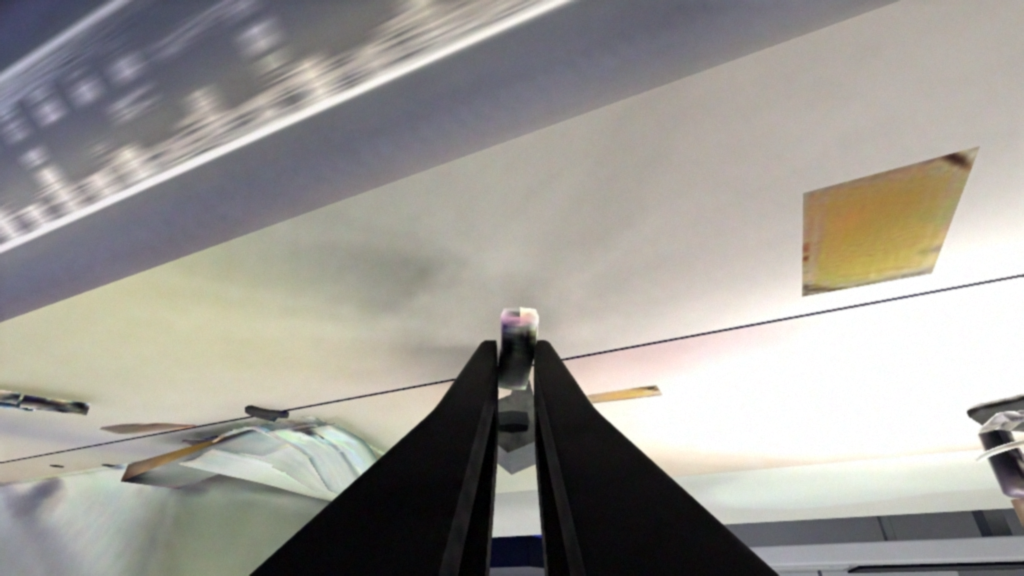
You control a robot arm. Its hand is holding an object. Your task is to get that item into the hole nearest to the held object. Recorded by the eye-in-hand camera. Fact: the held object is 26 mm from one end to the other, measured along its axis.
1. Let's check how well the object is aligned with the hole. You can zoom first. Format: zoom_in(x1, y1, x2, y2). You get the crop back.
zoom_in(450, 290, 620, 460)
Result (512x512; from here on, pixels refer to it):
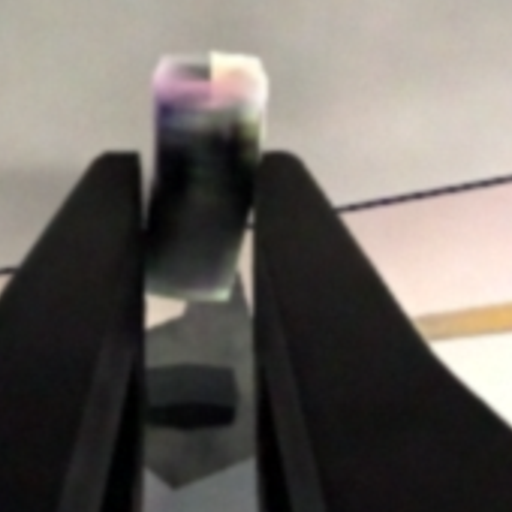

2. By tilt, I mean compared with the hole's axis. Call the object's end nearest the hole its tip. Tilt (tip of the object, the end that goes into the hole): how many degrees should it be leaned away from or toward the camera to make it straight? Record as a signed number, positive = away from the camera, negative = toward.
8°

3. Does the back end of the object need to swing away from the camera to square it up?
No

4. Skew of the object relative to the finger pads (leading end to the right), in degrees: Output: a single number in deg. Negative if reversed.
-4

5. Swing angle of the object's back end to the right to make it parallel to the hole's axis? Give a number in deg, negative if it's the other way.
-6

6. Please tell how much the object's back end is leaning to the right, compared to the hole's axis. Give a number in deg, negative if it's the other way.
+6

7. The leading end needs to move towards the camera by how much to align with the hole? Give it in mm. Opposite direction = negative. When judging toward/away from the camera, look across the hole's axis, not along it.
+6.9

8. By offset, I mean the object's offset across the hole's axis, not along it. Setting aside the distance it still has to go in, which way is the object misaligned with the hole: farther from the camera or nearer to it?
Farther
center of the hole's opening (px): (187, 396)
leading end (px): (187, 275)
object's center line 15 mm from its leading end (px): (199, 171)
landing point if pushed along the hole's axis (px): (190, 313)
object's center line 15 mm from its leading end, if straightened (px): (180, 198)
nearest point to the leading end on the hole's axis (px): (183, 362)
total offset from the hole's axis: 7.0 mm
